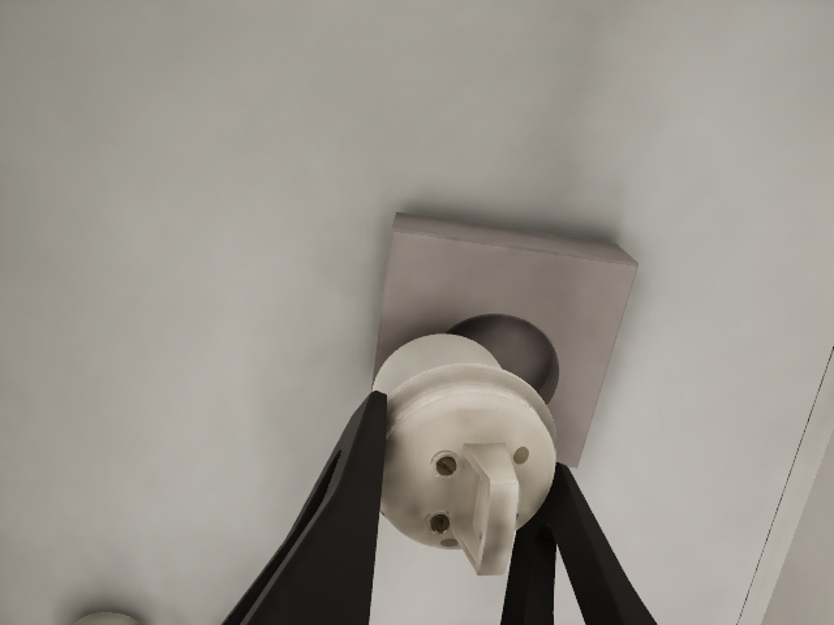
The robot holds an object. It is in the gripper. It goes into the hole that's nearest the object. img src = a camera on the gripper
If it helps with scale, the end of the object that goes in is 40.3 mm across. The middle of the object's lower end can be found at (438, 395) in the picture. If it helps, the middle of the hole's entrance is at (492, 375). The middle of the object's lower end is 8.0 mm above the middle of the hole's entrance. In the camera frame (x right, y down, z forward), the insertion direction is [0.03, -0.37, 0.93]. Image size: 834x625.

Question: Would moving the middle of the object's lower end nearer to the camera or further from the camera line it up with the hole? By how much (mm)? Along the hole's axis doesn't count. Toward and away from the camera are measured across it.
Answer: 0.4 mm nearer
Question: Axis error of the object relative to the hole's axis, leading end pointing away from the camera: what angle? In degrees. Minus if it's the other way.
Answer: 1
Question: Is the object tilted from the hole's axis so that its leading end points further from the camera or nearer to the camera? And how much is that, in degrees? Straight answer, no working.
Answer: 1° further
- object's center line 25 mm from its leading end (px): (454, 440)
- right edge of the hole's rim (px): (559, 368)
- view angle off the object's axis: 30°
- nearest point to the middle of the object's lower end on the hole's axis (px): (494, 388)
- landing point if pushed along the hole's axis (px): (438, 382)
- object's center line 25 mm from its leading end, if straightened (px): (439, 444)
